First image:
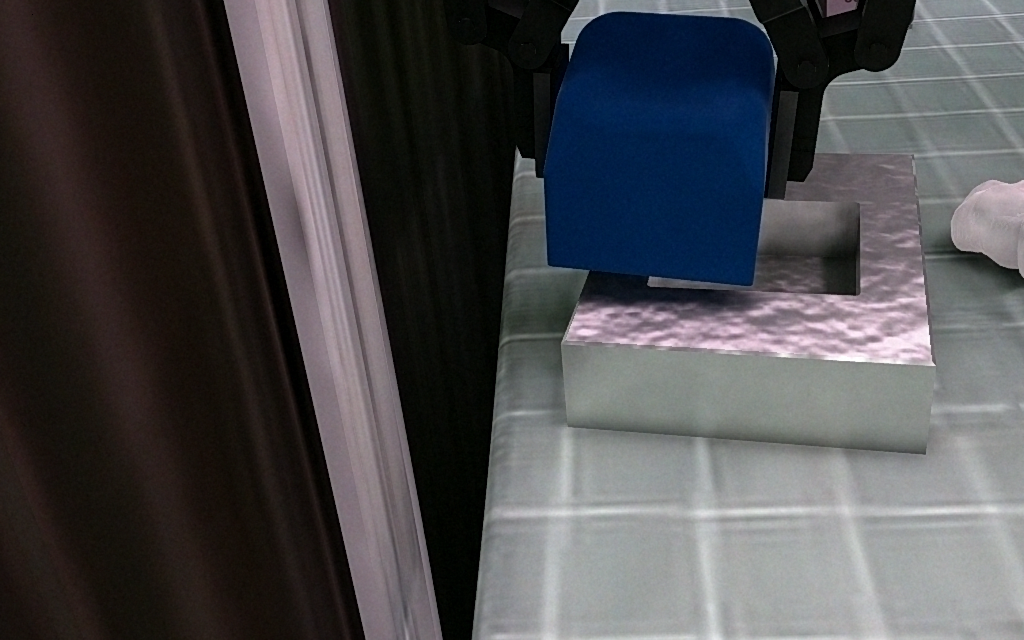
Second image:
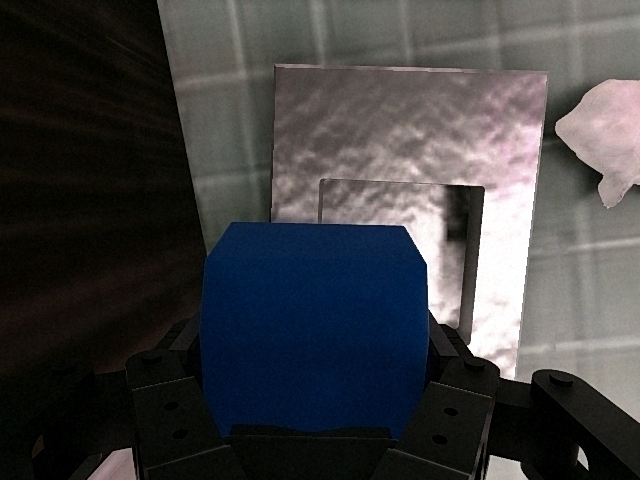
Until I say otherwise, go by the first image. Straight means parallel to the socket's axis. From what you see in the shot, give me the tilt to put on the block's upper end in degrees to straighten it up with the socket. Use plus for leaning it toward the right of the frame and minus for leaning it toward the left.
-4°
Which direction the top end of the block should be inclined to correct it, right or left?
It should be inclined to the left.
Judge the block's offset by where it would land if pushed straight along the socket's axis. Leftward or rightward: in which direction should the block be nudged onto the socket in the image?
Rightward
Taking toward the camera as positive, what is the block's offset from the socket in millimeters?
11.3 mm
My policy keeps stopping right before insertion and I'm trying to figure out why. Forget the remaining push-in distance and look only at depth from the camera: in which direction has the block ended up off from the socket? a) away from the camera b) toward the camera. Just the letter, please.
b
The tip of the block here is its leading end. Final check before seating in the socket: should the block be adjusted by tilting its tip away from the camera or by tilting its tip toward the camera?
It should be adjusted by tilting its tip 12° toward the camera.
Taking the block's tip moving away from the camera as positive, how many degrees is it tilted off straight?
12°
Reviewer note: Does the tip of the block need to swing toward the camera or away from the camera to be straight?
The tip needs to swing 12° toward the camera.
